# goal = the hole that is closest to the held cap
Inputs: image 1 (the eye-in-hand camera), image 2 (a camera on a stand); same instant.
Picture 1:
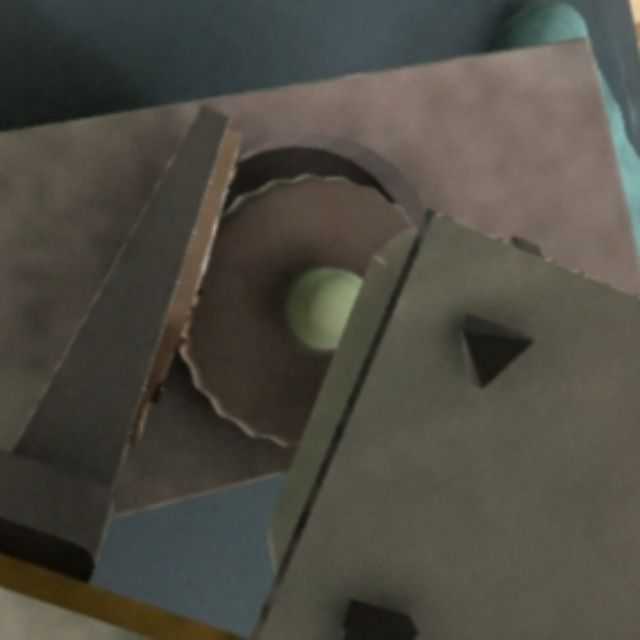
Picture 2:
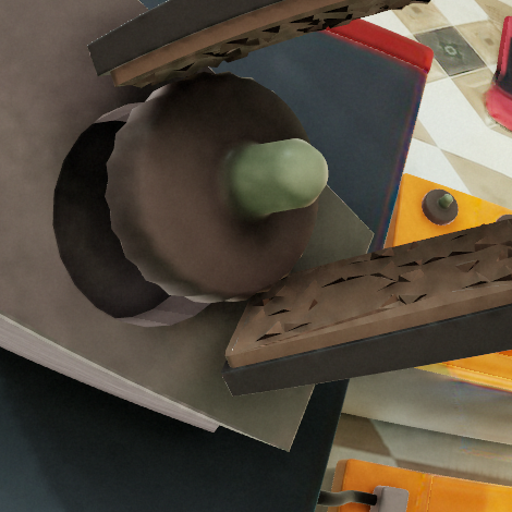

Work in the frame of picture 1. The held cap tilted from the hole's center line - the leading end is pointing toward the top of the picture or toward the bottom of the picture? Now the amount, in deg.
1° up

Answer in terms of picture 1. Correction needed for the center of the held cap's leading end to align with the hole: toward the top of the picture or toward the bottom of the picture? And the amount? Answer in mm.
6.4 mm up

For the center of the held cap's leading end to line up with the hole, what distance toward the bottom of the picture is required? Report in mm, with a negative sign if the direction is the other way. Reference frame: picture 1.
-6.4

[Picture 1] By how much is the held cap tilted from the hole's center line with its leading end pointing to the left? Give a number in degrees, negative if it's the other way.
0

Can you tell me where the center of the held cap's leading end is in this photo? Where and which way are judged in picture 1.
(306, 307)

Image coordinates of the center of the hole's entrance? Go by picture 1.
(313, 261)

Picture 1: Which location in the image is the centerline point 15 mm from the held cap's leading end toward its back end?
(326, 308)

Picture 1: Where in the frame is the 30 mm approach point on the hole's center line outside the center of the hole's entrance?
(355, 251)

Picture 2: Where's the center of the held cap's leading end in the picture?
(203, 190)

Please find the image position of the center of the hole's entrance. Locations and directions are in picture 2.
(160, 212)

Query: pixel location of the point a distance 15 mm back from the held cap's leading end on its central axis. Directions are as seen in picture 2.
(264, 178)

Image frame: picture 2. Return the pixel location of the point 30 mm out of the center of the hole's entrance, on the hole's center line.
(285, 197)

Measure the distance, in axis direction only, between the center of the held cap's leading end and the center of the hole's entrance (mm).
4.4

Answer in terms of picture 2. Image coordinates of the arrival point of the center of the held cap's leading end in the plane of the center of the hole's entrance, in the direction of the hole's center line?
(189, 192)

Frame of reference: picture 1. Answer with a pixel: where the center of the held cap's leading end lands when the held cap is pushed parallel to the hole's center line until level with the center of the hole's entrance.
(301, 307)
